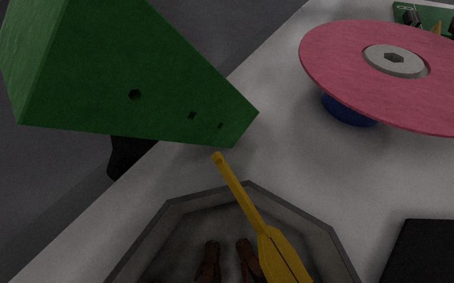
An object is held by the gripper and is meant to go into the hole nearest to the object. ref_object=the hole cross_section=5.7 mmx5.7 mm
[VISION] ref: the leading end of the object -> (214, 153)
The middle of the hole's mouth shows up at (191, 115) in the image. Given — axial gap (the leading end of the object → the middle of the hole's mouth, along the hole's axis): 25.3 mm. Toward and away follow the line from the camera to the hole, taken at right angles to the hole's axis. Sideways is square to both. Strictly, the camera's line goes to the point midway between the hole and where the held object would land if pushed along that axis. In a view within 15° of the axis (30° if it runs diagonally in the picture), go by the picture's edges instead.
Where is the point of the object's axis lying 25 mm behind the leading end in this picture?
(236, 188)
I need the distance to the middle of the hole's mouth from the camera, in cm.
10.5 cm
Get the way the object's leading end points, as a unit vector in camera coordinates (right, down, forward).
[-0.52, -0.79, 0.32]
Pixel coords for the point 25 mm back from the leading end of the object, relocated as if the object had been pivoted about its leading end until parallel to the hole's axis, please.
(244, 182)
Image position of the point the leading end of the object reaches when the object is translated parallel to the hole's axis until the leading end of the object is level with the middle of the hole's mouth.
(190, 129)
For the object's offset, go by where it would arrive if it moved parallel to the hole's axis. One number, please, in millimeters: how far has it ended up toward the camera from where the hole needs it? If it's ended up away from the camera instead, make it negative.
-9.9 mm
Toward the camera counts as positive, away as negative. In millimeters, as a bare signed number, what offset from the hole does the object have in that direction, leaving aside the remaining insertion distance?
-9.9
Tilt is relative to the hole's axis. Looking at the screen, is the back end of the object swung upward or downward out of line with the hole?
downward
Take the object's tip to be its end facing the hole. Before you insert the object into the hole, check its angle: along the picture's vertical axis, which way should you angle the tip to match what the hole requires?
Down
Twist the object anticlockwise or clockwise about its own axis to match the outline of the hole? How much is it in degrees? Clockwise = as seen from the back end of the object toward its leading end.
Can't tell exactly from this view: somewhere between 38 degrees clockwise and 9 degrees anticlockwise. A closer look or another angle would help.
